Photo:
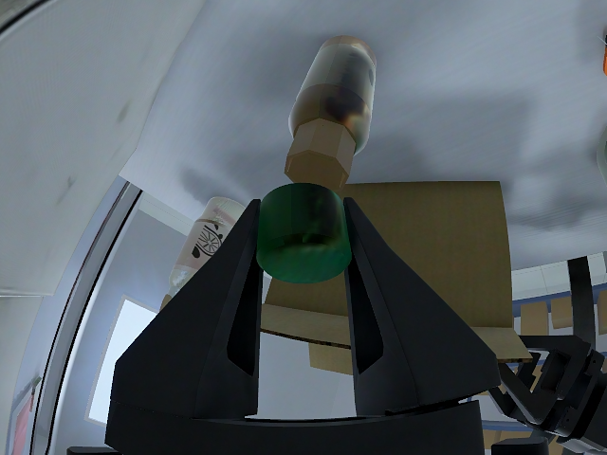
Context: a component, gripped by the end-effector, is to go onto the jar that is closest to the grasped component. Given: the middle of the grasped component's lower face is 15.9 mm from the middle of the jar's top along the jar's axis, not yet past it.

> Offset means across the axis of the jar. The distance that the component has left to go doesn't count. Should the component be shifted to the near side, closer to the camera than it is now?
Yes

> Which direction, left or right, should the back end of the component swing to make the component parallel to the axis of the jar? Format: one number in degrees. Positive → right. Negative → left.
-14

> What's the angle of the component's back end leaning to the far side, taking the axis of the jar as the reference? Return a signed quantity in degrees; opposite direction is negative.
-11

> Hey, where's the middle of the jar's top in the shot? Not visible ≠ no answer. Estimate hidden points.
(315, 174)

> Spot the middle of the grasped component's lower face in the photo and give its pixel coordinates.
(301, 212)

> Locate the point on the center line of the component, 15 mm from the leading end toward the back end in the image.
(302, 245)

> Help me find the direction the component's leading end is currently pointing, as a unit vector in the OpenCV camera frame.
[-0.02, -0.80, 0.60]

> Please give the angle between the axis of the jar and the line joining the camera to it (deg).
52

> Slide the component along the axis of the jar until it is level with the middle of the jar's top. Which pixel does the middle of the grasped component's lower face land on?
(311, 179)
